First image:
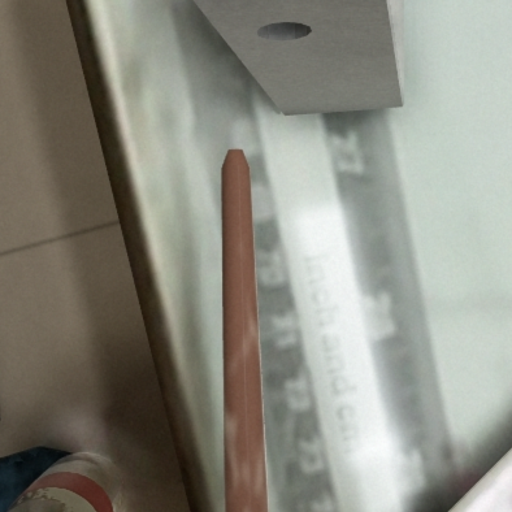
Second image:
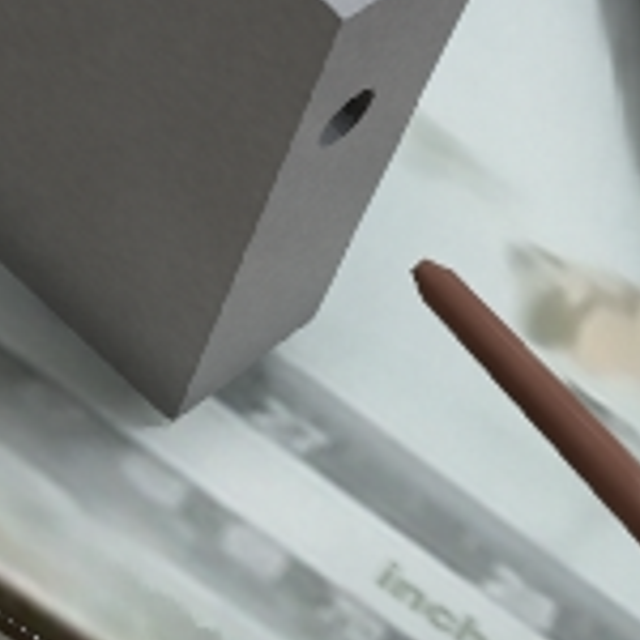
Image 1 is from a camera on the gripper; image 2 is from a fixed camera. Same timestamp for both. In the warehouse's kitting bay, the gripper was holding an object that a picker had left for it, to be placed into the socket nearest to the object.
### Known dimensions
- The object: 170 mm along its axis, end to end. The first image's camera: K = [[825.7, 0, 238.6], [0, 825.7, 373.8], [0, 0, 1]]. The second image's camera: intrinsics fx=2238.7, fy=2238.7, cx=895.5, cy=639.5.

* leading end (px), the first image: (235, 149)
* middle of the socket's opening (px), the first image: (284, 31)
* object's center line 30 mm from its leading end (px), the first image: (243, 419)
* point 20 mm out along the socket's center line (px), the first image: (287, 221)
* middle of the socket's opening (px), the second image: (346, 118)
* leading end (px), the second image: (418, 264)
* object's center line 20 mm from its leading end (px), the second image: (606, 466)
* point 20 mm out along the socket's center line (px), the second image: (542, 305)
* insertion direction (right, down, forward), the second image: [-0.72, -0.69, -0.06]
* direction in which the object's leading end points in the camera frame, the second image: [-0.67, -0.73, -0.12]
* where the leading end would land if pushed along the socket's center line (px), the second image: (297, 149)
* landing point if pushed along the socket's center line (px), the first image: (232, 35)
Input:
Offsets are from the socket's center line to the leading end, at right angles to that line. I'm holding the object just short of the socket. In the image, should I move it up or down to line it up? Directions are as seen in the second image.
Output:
up
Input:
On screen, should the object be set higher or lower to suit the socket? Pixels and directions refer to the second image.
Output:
higher
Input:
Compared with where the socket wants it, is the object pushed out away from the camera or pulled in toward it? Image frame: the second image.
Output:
Pulled in
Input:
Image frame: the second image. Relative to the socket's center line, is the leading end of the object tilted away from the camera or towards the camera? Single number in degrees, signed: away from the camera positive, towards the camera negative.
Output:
-3.6
